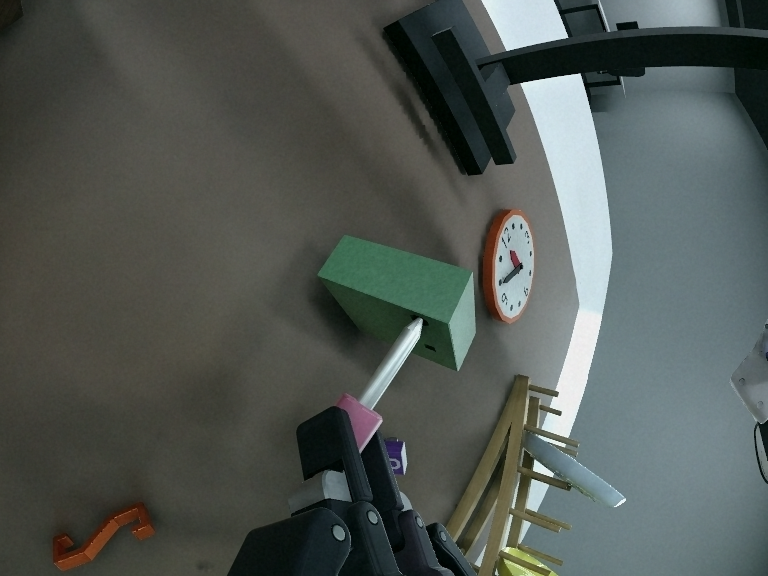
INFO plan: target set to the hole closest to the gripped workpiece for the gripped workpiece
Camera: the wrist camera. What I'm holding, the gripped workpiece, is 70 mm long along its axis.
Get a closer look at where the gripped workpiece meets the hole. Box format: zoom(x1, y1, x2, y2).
zoom(370, 290, 470, 390)
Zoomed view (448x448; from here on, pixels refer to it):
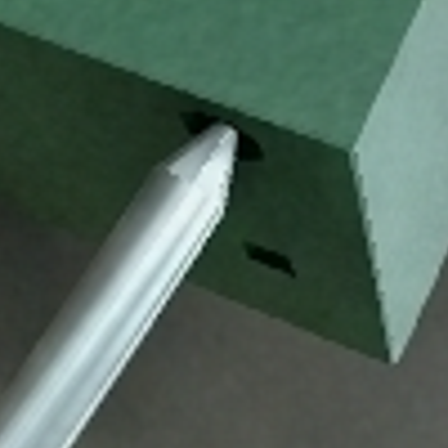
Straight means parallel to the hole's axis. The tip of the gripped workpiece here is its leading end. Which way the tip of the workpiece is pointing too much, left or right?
It points too much to the right.
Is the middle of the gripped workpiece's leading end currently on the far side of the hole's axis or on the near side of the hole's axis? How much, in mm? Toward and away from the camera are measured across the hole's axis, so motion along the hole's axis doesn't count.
Near side, 6.3 mm
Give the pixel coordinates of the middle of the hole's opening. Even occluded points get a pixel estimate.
(222, 136)
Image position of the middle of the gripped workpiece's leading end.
(228, 128)
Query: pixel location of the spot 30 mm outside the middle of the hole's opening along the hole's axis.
(76, 411)
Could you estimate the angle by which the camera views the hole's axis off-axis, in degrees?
71°
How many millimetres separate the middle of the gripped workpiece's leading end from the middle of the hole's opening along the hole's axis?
1.2 mm
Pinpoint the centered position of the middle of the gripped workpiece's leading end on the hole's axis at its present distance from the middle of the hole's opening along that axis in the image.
(216, 146)
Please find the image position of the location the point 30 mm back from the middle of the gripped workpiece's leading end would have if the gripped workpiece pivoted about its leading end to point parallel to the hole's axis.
(75, 415)
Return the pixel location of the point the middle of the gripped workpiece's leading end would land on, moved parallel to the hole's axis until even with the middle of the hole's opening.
(233, 117)
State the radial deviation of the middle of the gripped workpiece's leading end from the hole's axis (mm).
6.3 mm
